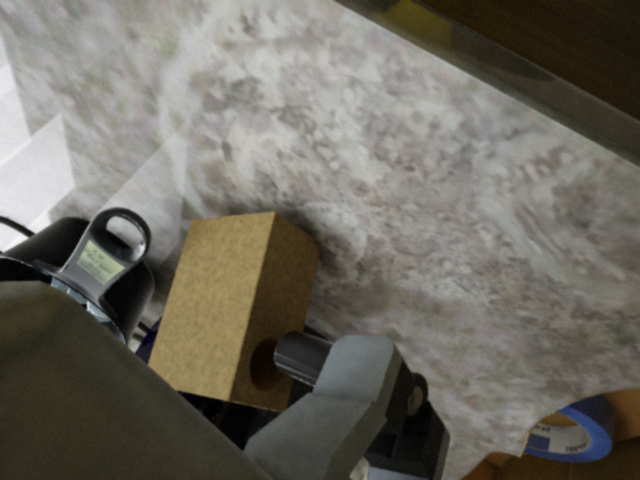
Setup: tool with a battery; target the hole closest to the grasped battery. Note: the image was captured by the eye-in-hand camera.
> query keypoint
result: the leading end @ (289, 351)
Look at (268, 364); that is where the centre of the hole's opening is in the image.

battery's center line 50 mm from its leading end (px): (415, 401)
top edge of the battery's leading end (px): (295, 329)
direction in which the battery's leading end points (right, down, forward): [-0.69, -0.10, 0.72]
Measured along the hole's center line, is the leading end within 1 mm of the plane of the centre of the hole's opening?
no
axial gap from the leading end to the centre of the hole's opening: 8.1 mm
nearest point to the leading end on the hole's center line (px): (286, 367)
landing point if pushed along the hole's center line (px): (271, 348)
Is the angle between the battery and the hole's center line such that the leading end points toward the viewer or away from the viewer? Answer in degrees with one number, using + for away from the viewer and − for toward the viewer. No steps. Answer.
6.8
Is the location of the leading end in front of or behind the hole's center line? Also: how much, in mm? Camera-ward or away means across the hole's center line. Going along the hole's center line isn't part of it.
behind, 0.5 mm
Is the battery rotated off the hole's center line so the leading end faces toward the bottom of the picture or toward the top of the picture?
up
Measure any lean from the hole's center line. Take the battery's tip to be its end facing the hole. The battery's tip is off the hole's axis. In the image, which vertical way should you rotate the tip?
Down
